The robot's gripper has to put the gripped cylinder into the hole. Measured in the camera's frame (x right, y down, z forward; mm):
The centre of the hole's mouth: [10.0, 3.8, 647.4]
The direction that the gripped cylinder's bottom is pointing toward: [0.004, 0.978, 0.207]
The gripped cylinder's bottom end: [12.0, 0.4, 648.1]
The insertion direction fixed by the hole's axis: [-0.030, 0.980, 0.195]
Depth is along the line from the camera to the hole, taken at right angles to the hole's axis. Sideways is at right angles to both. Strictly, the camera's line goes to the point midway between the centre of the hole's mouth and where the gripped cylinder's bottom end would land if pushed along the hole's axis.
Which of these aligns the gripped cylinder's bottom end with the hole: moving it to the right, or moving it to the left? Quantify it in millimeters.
1.9 mm left
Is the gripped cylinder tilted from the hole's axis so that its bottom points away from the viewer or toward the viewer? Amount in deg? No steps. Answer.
1° away
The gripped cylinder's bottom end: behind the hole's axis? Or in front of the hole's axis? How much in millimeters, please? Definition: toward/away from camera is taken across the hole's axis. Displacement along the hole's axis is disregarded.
1.5 mm behind
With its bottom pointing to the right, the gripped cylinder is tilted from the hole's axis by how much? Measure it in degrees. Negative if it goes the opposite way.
+2
